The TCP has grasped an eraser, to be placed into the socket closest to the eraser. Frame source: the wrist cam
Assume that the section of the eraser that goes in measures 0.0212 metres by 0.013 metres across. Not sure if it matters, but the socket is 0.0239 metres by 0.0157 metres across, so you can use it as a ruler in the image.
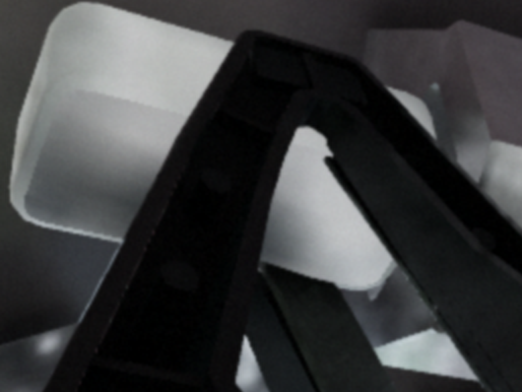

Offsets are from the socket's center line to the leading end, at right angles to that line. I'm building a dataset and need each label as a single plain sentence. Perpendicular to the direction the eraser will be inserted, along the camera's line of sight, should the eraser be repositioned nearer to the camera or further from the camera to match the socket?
It should be repositioned further from the camera.
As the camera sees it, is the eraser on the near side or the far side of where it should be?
the near side
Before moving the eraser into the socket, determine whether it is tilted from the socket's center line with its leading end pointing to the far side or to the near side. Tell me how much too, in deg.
0°
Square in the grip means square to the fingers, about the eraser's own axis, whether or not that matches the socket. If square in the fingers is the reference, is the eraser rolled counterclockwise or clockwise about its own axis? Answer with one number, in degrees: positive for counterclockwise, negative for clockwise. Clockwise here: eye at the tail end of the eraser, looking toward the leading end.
-1
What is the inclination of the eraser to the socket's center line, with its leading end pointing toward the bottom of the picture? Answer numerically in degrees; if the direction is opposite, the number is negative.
0
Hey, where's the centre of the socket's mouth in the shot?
(402, 192)
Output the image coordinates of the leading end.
(410, 200)
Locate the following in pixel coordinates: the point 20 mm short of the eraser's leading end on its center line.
(244, 160)
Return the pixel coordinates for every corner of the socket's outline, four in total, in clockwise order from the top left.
(435, 76), (459, 166), (370, 306), (354, 214)
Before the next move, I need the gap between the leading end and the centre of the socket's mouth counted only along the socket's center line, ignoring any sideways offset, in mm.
0.6 mm
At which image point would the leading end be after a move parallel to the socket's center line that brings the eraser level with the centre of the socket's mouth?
(414, 201)
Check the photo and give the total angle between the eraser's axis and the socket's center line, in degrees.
0°
